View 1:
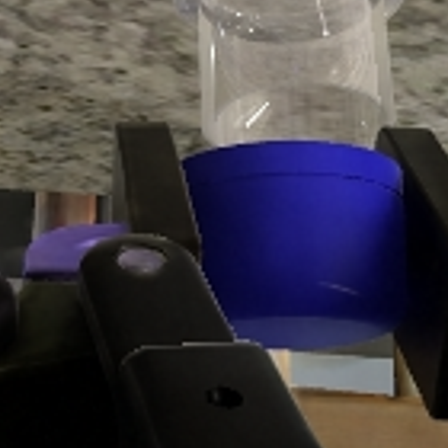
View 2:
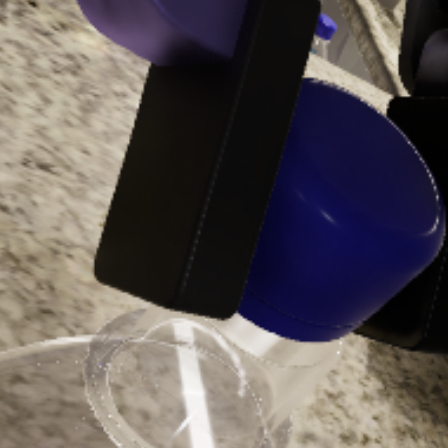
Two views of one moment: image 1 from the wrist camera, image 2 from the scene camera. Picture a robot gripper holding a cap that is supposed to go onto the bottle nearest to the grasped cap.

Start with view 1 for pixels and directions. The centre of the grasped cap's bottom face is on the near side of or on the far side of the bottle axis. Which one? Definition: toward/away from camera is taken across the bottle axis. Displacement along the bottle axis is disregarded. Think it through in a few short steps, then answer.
View 1: leading end at x=279, y=177, bottle at x=297, y=125
View 2: leading end at x=278, y=248, bottle at x=269, y=304
Let g be the gap along the axis, d the offset away from view 1's camera, and s the offset to the right in view 1
s ≈ -2.6 mm
In view 1 it looks 6.5 mm out along the axis: 0.89 g + 0.46 d = 6.5
In view 2 it looks -3.8 mm across the axis (right is positive): 0.8 d + 0.61 s = -3.8
Solving: g = 8.7 mm, d = -2.8 mm
Final answer: near side
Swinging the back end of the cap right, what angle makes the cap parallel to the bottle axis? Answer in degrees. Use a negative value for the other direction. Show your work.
Leading end at x=279, y=177
10 mm back along its center line: x=283, y=254
If it were straight, that would be at x=283, y=250
The difference has a component of 0.8 px left
At about 8.2 px/mm, that's 0.8 / 8.2 = 0.1 mm
Its back end leans asin(0.1 / 10) = 1° that way, so its leading end points right
Final answer: 1
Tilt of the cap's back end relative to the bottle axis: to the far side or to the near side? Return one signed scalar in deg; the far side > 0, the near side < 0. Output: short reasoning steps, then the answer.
If it were straight, the cap would be seen about 65° from end-on
It's seen about 73° from end-on
Its back end leans 73 - 65 = 8° to the far side, so its leading end points to the near side
Final answer: 8
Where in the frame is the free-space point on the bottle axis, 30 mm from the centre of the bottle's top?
x=311, y=346
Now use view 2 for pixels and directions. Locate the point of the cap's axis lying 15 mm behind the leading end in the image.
x=346, y=183
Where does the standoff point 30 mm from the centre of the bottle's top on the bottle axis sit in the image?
x=394, y=155
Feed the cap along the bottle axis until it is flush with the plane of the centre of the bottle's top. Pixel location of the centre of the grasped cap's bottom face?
x=245, y=289
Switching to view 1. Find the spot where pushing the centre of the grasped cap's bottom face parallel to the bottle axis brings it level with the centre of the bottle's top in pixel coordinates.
x=276, y=116
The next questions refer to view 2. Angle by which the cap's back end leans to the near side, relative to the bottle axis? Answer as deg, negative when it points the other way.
5
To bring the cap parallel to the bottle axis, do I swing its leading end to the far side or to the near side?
near side
